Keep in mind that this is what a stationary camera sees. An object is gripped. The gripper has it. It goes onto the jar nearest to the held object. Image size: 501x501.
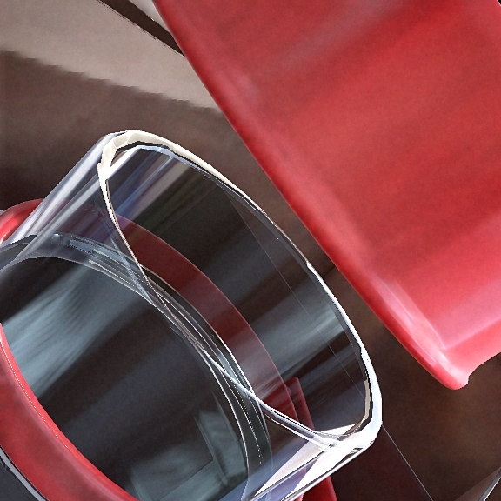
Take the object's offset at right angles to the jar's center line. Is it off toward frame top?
Yes
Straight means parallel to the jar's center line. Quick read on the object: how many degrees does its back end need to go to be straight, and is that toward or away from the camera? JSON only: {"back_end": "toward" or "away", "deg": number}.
{"back_end": "toward", "deg": 5}
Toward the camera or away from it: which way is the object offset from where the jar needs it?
Toward
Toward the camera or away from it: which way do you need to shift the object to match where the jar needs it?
Away
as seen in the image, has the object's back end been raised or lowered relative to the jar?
it's been lowered.
